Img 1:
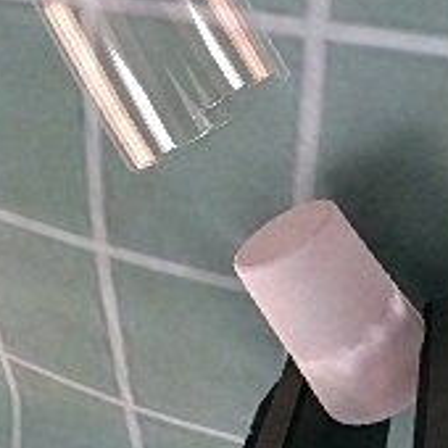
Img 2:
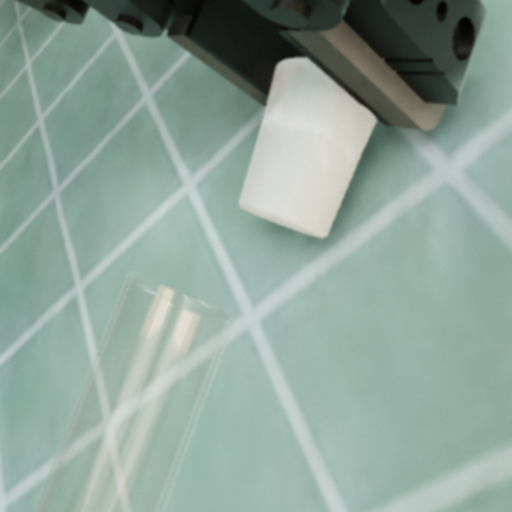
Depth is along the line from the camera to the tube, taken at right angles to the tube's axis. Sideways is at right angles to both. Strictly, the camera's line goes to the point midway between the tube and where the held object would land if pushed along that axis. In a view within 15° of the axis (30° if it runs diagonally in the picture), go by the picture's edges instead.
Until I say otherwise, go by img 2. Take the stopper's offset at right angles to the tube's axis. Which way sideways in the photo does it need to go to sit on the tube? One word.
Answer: left
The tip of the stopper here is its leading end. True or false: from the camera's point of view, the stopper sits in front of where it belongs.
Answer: False
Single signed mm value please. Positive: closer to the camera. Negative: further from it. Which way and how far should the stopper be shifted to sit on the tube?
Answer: 4.0
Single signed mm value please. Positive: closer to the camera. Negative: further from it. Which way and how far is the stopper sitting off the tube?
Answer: -4.0
